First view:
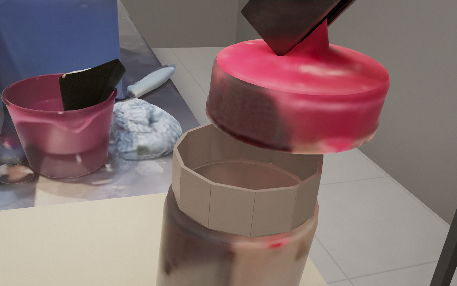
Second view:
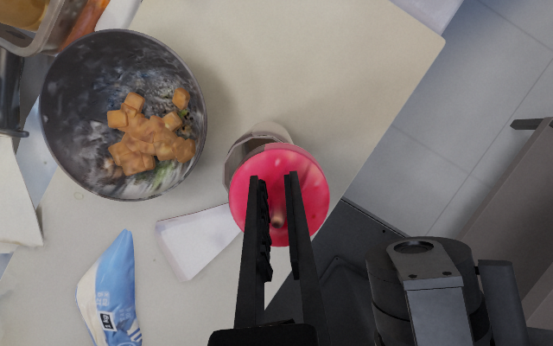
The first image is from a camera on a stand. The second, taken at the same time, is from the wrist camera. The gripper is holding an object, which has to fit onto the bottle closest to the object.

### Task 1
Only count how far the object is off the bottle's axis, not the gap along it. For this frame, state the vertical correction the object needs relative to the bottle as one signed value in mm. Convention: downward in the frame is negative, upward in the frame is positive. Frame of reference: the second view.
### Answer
+7 mm

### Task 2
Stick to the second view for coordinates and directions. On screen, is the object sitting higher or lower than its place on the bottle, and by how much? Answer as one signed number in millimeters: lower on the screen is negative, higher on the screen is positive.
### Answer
-7 mm

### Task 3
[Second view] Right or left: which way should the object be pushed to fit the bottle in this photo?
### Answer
It should be pushed to the left.
